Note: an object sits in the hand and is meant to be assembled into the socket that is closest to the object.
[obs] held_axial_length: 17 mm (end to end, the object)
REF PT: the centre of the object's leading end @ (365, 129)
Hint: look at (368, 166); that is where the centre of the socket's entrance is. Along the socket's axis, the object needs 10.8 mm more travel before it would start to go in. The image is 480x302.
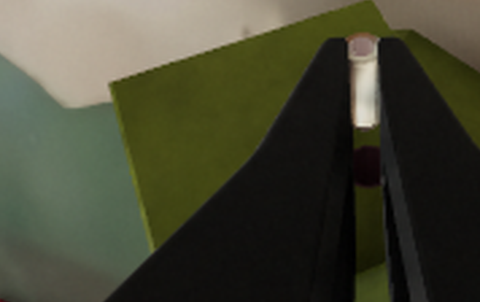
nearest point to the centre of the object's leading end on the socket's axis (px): (366, 117)
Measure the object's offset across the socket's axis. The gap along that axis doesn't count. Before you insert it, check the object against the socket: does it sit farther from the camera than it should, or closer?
Closer
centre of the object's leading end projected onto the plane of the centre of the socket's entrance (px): (367, 177)
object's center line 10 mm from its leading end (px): (362, 81)
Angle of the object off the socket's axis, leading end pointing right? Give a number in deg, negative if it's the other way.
0
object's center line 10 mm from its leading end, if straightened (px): (363, 79)
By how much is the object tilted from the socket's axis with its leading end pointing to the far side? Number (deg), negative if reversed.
2
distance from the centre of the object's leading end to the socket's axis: 2 mm
